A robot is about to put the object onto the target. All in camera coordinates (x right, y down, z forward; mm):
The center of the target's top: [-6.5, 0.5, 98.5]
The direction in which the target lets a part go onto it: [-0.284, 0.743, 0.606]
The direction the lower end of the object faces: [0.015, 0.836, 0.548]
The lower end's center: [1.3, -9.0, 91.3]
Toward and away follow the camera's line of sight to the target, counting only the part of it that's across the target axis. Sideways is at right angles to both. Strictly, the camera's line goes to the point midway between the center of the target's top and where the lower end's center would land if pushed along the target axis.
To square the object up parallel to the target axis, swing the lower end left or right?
Left
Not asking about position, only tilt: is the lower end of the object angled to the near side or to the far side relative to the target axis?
Near side
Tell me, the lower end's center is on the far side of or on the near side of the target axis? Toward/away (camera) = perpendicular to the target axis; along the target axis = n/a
Far side
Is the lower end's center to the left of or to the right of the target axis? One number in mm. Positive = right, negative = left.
4
